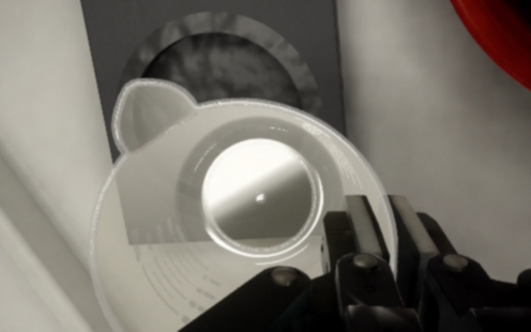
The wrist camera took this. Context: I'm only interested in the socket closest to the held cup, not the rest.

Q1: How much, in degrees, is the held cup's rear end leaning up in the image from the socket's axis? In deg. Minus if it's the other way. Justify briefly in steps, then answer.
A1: Leading end at (260, 197)
50 mm back along its center line: (251, 224)
If it were straight, that would be at (237, 248)
The difference has a component of 23.6 px up in the image
At about 2.8 px/mm, that's 23.6 / 2.8 = 8.4 mm
Its rear end leans asin(8.4 / 50) = 10° that way, so its leading end points down in the image
Answer: +10

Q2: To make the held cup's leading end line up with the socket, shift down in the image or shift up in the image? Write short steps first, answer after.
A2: Leading end at (260, 197), socket at (216, 121)
Gap along the axis ≈ 7.1 mm
Pushed straight in, it lands at (262, 191)
Its miss has a component of 67.9 px down in the image
Scale that way ≈ 2.28 px/mm
Offset = 67.9 / 2.28 = 29.8 mm
Answer: Up

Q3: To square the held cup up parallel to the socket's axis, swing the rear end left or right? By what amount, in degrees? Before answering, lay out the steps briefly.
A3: Leading end at (260, 197)
50 mm back along its center line: (251, 224)
If it were straight, that would be at (237, 248)
The difference has a component of 13.7 px right
At about 3.0 px/mm, that's 13.7 / 3.0 = 4.6 mm
Its rear end leans asin(4.6 / 50) = 5° that way, so its leading end points left
Answer: Left, 5°

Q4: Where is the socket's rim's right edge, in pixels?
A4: (303, 124)

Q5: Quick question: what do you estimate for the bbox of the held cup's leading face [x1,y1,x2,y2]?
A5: [192, 128, 328, 263]
